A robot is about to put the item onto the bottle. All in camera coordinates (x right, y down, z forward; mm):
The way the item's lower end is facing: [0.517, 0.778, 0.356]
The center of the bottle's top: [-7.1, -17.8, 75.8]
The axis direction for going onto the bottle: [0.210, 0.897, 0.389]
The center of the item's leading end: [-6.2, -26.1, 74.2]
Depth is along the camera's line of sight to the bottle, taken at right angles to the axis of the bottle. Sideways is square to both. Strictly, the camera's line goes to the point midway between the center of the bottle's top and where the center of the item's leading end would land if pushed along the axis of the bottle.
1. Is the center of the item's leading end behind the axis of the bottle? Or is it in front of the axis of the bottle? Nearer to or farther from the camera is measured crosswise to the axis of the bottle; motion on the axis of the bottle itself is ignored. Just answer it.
Behind

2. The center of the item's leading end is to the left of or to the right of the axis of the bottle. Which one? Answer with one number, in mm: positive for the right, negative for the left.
+3

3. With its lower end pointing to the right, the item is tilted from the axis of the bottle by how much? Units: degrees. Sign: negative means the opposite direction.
+19
